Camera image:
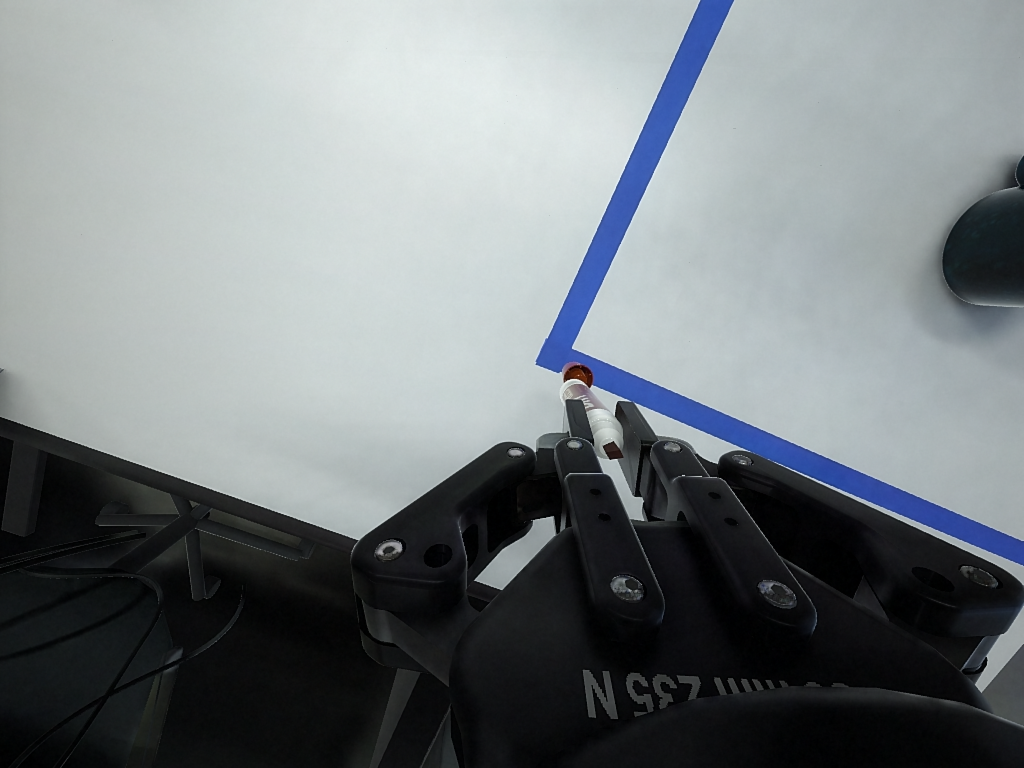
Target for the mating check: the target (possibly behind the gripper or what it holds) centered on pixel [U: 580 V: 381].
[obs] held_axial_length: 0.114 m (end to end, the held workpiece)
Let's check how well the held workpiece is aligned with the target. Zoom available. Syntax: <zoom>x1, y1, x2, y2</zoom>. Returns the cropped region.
<zoom>530, 340, 630, 440</zoom>
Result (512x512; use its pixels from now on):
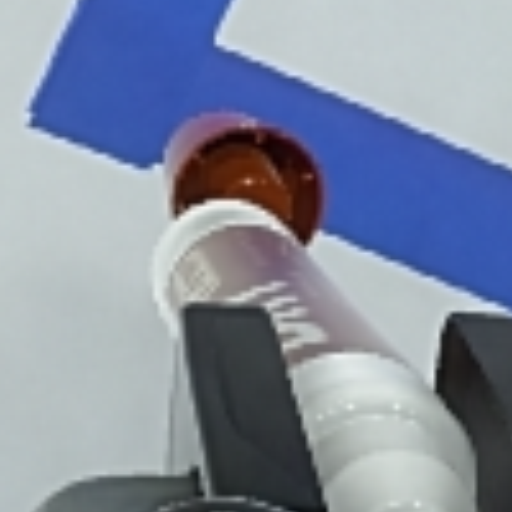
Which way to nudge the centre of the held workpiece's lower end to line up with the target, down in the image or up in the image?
up
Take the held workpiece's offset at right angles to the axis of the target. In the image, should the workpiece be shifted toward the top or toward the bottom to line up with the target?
Toward the top
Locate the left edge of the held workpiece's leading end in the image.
(150, 272)
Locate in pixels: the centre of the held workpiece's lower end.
(224, 272)
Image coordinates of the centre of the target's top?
(256, 210)
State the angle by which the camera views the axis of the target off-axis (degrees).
17
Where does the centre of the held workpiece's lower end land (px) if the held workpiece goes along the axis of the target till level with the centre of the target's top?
(220, 266)
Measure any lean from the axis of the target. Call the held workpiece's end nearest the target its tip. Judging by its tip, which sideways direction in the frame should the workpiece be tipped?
Left
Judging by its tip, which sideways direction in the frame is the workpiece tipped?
Right
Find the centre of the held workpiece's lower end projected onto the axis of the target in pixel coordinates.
(260, 216)
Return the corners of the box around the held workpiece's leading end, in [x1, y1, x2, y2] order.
[150, 199, 299, 344]
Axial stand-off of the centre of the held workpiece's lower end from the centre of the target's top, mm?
3.0 mm
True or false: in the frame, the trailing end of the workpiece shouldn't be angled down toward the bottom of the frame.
False
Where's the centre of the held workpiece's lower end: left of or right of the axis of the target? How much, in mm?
4.0 mm left
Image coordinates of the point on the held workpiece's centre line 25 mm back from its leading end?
(253, 315)
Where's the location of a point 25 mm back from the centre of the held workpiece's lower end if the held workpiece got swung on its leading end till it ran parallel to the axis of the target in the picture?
(263, 331)
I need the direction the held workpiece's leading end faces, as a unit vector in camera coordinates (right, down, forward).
[0.03, -0.16, 0.99]
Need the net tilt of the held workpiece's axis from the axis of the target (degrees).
5
